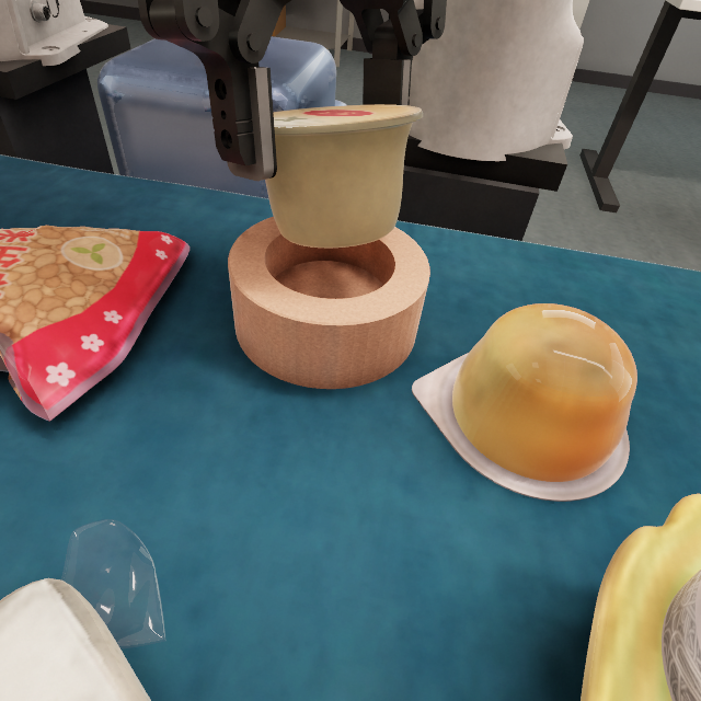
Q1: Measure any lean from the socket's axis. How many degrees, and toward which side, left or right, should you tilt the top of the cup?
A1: 8 degrees, right
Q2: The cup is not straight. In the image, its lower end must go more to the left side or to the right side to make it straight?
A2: left
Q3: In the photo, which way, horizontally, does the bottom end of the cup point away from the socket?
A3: Right
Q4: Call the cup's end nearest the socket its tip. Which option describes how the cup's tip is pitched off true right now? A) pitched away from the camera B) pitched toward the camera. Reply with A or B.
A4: B
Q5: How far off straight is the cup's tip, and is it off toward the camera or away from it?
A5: 14°, toward the camera
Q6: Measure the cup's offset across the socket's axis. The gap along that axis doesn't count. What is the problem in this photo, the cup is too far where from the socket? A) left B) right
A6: B
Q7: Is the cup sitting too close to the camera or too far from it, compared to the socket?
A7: Too far
